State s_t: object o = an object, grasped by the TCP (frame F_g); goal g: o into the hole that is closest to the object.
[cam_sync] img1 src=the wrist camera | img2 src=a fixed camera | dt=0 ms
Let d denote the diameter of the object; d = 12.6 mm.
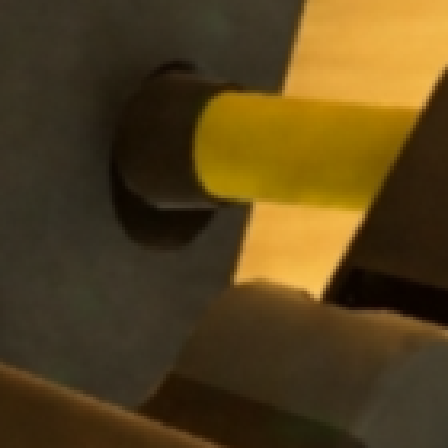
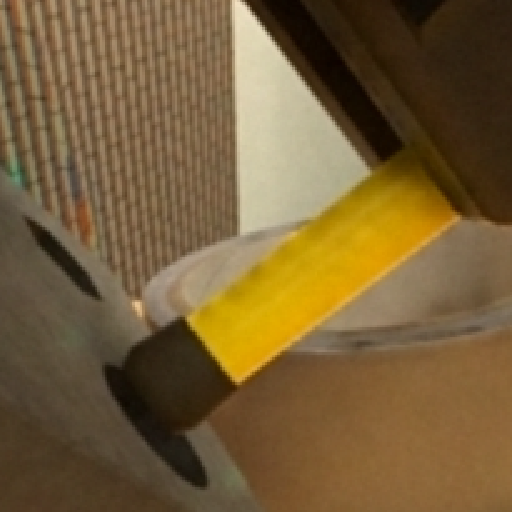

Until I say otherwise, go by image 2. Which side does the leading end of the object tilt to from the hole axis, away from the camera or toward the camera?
Toward
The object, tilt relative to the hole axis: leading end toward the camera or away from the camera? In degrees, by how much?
Toward, 4°
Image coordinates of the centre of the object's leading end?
(149, 398)
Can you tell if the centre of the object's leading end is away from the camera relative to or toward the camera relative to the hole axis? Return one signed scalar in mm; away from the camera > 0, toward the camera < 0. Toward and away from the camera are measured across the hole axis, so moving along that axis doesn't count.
3.5
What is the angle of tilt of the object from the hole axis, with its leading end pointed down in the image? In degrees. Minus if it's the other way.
-2
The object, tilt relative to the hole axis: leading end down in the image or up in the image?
Up
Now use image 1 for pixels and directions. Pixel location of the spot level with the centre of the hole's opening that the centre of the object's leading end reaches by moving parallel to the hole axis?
(148, 137)
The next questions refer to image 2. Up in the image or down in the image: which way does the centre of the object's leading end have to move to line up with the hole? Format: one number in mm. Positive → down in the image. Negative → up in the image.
3.0
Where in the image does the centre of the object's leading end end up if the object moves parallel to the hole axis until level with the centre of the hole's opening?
(146, 401)
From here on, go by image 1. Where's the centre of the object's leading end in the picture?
(153, 138)
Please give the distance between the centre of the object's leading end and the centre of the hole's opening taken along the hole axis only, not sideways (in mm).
0.6 mm
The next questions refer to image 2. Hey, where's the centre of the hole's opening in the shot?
(156, 424)
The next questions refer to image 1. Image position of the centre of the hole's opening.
(175, 155)
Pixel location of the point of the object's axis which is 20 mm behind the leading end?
(326, 153)
